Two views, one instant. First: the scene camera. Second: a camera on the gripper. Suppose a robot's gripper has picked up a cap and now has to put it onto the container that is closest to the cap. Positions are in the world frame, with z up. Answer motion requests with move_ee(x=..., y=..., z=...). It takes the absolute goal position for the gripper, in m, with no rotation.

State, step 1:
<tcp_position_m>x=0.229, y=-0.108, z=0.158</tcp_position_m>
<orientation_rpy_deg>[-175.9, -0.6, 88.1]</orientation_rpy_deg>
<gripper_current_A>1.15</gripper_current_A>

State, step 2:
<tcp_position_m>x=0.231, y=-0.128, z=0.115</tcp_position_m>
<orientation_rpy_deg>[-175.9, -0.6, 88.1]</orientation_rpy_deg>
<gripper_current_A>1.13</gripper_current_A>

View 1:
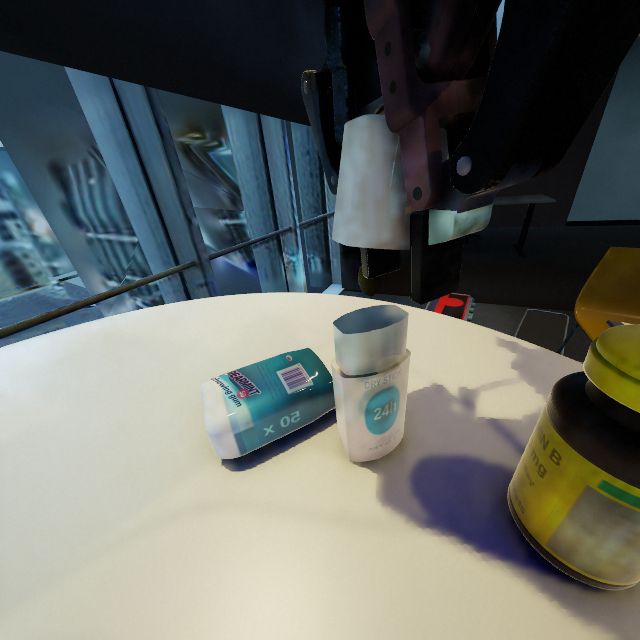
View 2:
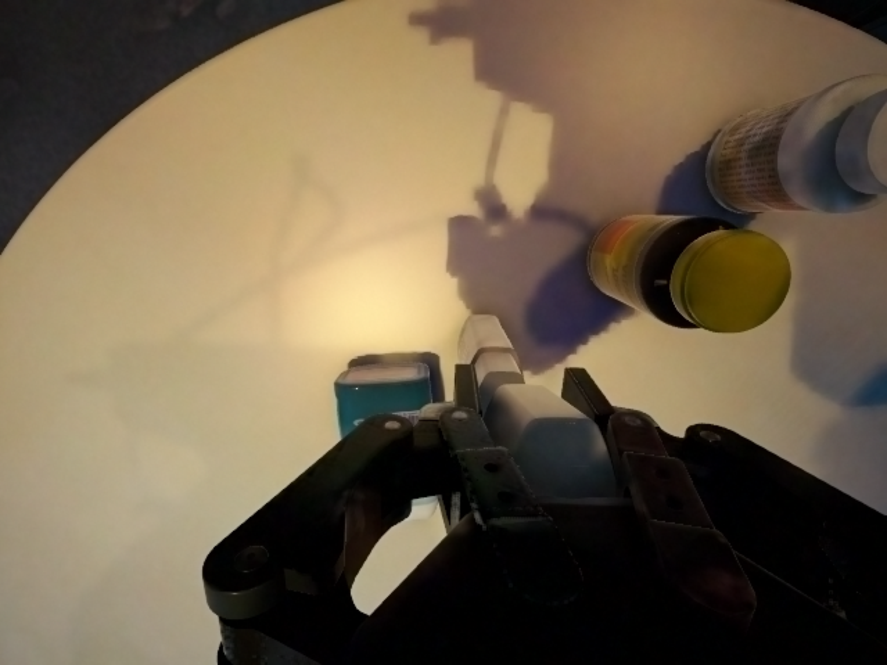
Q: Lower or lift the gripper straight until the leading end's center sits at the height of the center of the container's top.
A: move_ee(x=0.231, y=-0.128, z=0.077)
